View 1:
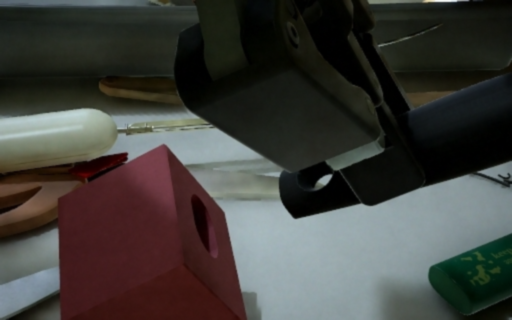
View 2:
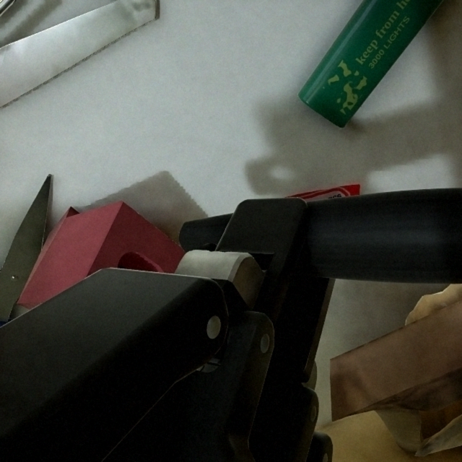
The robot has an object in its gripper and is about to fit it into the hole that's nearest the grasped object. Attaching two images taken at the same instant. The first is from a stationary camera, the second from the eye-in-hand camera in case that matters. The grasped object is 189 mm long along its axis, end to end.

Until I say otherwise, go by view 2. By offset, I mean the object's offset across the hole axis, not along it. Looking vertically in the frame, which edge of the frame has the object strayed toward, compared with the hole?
The top edge
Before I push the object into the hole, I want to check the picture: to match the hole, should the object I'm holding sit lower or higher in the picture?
lower
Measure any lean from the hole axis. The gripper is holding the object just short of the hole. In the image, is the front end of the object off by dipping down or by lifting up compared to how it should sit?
up
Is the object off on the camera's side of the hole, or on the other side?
the other side
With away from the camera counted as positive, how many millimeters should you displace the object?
-1.5 mm
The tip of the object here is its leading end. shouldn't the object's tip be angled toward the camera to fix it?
no
